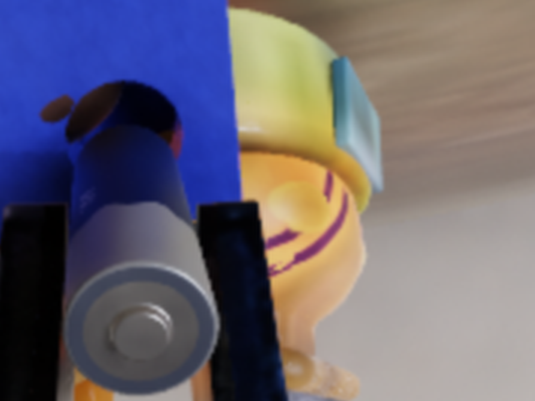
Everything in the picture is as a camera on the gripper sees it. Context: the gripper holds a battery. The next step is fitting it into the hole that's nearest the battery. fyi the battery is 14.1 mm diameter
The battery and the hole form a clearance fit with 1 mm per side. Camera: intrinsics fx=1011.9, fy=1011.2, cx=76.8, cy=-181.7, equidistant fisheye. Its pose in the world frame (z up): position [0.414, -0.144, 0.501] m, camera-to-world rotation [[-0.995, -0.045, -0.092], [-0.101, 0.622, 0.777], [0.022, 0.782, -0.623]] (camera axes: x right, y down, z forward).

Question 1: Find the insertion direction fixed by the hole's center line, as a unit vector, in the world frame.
[-0.12, 0.79, -0.60]

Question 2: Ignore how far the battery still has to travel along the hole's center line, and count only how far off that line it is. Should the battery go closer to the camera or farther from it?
Closer

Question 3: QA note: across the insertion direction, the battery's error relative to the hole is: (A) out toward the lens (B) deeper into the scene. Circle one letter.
B

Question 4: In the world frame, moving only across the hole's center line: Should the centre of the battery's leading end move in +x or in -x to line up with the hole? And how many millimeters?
0 mm

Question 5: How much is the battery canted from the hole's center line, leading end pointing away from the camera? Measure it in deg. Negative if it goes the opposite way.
1
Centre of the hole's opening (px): [124, 136]
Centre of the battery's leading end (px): [125, 173]
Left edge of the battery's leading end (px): [73, 176]
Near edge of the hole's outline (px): [120, 80]
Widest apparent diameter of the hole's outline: 118 px
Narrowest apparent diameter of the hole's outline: 110 px
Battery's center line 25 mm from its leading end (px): [131, 238]
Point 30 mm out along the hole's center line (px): [129, 212]
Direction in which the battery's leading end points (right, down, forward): [0.02, 0.05, 1.00]
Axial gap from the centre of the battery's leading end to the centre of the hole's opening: 2 mm
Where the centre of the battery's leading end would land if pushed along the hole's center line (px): [125, 168]
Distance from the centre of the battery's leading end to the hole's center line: 5 mm
